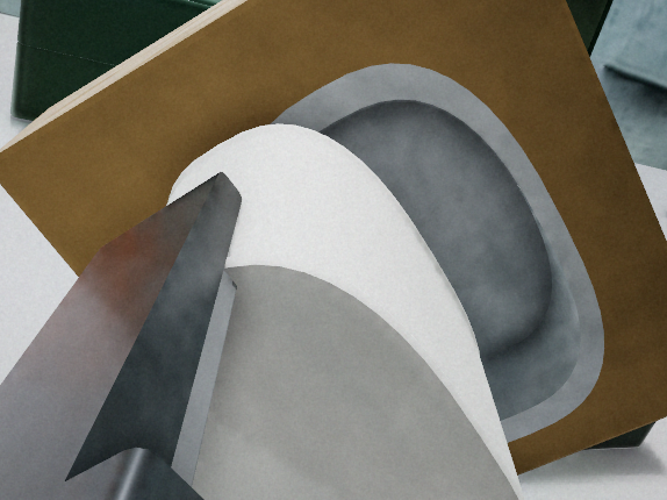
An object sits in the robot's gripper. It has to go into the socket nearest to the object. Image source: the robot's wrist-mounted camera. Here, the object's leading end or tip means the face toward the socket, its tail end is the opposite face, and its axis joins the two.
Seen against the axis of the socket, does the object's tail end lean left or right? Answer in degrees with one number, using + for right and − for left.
0.9

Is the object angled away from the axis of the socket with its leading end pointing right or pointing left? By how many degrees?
Left, 0.9°

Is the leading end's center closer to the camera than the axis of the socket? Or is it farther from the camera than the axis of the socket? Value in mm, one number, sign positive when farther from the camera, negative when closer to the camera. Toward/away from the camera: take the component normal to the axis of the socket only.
-6

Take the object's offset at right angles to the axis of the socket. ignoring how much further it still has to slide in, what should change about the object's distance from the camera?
make it farther

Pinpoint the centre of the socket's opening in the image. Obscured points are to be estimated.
(434, 283)

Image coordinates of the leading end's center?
(333, 304)

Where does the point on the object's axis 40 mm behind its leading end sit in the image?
(336, 479)

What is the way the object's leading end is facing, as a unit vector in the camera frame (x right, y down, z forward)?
[0.00, -0.45, 0.89]

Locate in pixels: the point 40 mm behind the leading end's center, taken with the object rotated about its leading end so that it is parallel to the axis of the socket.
(331, 477)

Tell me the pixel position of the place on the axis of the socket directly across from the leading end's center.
(444, 322)
